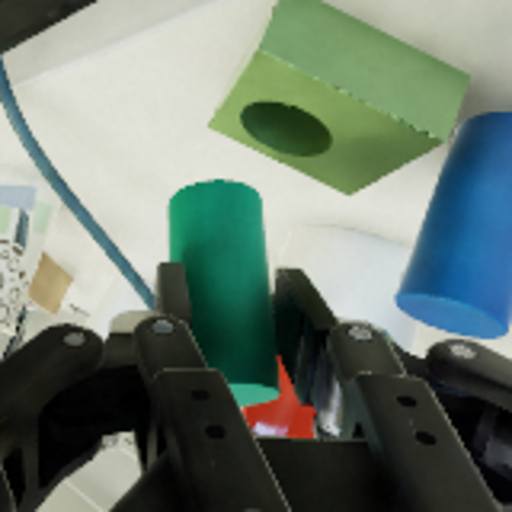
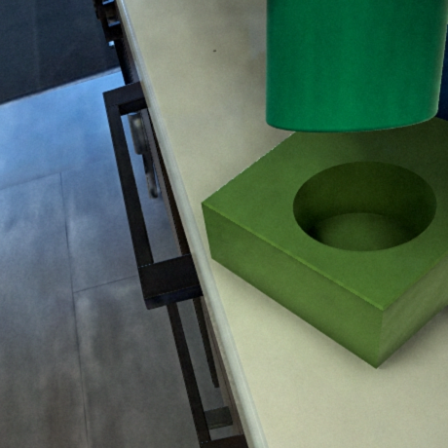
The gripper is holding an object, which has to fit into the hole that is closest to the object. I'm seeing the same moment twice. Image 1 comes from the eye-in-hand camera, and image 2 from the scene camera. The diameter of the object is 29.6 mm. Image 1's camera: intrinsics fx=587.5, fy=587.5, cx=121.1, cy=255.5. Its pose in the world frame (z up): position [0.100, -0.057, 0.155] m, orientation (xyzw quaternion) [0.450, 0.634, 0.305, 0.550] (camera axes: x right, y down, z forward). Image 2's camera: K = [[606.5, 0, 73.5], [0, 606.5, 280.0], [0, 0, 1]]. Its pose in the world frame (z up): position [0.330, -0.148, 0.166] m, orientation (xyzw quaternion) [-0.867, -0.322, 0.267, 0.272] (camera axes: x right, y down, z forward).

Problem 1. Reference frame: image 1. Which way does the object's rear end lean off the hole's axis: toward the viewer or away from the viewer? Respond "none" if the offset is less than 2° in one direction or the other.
Toward
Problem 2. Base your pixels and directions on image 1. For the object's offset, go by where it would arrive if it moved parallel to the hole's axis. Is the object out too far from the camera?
Yes
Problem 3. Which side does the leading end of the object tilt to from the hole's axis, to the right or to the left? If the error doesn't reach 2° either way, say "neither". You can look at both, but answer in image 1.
Left
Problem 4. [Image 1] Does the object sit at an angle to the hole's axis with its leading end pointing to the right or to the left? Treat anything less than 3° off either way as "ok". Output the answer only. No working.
Left
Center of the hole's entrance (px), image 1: (284, 130)
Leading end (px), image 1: (214, 204)
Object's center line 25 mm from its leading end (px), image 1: (218, 276)
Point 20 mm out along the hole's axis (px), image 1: (261, 183)
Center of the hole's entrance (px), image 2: (361, 203)
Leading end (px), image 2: (346, 118)
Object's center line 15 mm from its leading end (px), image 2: (351, 33)
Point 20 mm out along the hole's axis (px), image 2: (366, 134)
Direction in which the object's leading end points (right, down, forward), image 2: [0.11, 0.92, 0.38]
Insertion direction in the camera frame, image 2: [0.29, 0.64, 0.71]
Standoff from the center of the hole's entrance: 32 mm
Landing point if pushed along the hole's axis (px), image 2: (342, 235)
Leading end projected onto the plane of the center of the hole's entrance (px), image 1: (252, 119)
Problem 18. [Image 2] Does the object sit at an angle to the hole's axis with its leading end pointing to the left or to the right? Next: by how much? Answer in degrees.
1° left
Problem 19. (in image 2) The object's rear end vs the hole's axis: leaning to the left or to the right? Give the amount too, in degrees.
1° right
